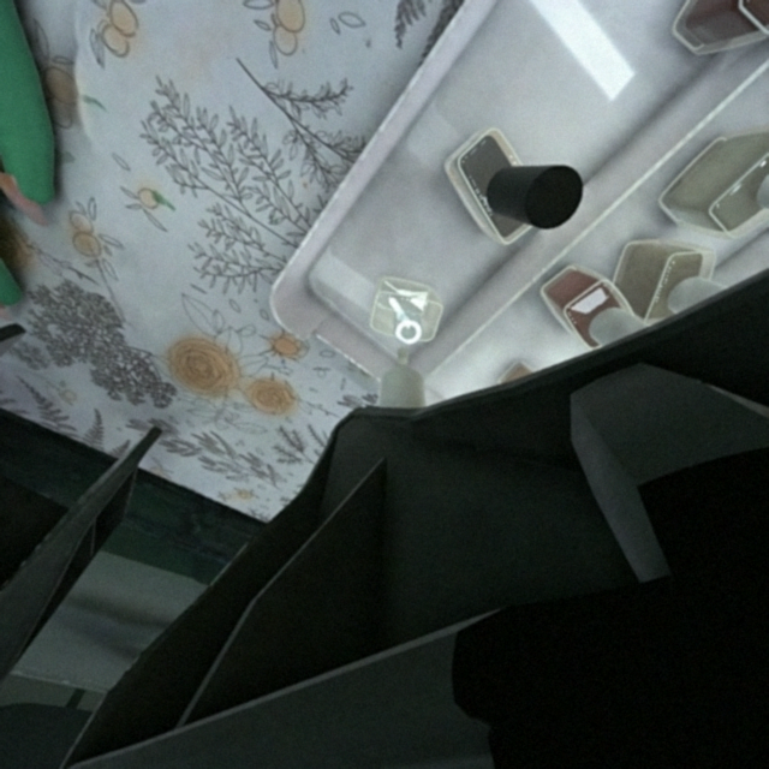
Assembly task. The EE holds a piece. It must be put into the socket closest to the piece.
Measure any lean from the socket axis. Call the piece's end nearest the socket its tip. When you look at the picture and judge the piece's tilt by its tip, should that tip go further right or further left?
The tip should go further left.
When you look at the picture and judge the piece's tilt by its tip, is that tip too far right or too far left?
The tip is too far right.
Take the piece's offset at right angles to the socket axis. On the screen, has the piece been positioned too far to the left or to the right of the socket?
It has been positioned too far to the left.
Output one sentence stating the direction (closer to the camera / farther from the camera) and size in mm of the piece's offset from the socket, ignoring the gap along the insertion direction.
The piece is 5 mm farther from the camera.
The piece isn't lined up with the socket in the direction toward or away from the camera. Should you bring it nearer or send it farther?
Nearer
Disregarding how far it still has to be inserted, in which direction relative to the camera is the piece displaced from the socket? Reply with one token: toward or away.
away
